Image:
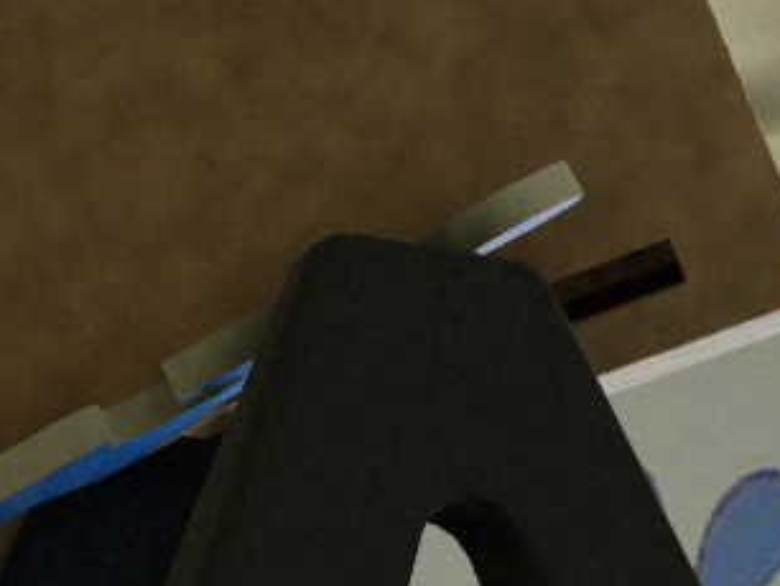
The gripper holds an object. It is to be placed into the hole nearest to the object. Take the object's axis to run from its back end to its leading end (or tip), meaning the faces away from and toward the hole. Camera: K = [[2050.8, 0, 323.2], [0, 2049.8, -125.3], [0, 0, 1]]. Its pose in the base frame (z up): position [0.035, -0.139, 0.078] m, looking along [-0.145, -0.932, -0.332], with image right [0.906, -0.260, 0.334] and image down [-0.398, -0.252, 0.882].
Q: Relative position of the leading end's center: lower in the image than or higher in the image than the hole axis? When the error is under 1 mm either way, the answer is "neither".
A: neither

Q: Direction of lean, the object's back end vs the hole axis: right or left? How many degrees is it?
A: Left, 0.5°

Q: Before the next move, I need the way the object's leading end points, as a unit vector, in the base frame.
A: [0.05, -0.99, -0.10]

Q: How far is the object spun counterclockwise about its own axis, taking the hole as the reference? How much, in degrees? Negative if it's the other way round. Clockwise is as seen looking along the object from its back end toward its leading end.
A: 7.9

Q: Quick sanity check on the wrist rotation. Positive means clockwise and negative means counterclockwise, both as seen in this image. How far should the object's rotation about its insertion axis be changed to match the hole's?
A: 7.9°

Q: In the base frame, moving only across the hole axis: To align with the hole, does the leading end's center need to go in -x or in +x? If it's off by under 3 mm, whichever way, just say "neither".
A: neither

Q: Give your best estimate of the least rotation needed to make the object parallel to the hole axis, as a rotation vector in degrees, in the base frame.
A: [-6, 0, -3]

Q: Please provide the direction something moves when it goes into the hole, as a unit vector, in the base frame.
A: [0.00, -1.00, 0.00]

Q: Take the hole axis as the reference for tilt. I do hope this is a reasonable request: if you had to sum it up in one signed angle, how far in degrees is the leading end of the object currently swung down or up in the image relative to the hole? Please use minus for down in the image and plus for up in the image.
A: +6.4°
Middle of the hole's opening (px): (374, 372)
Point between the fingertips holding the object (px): (273, 357)
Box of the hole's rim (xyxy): [79, 238, 685, 501]
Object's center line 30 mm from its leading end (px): (127, 406)
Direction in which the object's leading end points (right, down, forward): [0.27, 0.14, 0.95]
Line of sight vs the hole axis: 13.8°
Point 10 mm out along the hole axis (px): (344, 369)
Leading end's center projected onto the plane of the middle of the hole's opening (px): (381, 372)
